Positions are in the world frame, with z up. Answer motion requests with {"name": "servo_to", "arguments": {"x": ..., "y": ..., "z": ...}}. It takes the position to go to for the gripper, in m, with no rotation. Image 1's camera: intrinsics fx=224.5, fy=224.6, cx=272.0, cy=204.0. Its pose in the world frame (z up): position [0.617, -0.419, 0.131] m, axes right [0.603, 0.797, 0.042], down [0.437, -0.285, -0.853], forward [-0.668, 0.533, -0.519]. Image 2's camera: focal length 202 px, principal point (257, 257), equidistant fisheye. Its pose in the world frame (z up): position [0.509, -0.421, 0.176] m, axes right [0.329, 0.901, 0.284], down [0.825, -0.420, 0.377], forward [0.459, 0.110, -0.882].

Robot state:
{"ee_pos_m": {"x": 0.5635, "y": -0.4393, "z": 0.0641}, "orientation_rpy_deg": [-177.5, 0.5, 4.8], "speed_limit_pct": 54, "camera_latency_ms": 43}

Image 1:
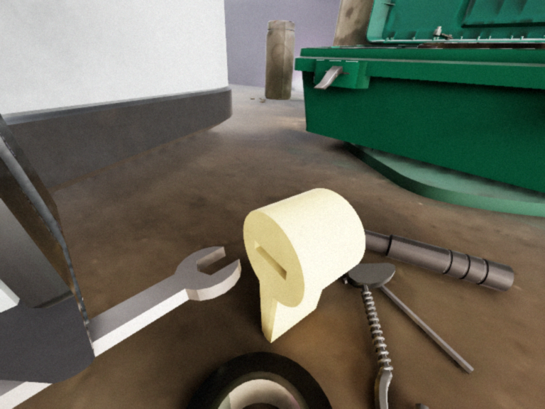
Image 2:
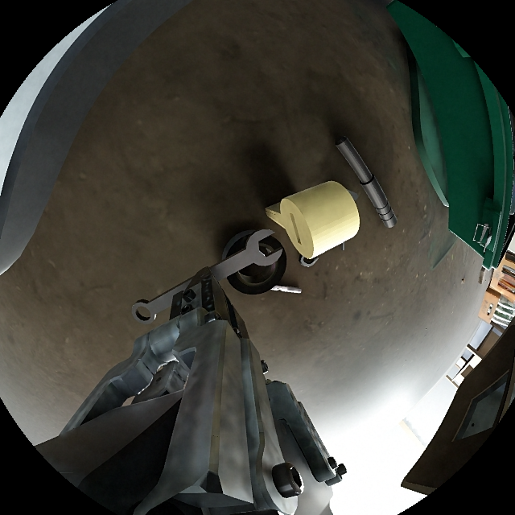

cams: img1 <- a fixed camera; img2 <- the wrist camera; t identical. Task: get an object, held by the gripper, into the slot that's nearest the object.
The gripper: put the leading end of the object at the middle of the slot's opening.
{"name": "servo_to", "arguments": {"x": 0.5657, "y": -0.4232, "z": 0.0558}}
